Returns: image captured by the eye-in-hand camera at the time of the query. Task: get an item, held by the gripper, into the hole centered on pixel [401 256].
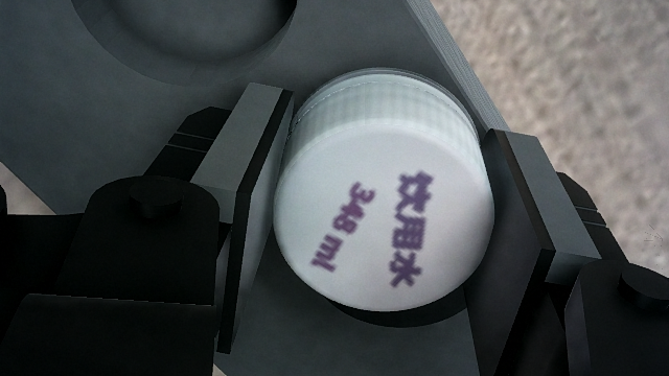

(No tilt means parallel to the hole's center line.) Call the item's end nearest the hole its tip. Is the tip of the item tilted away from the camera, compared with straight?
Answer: Yes

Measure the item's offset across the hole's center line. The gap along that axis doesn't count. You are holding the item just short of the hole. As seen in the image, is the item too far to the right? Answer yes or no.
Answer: No

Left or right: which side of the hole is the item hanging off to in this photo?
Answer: left

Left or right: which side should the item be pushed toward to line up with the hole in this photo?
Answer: right

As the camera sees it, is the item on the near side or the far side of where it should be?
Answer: the near side
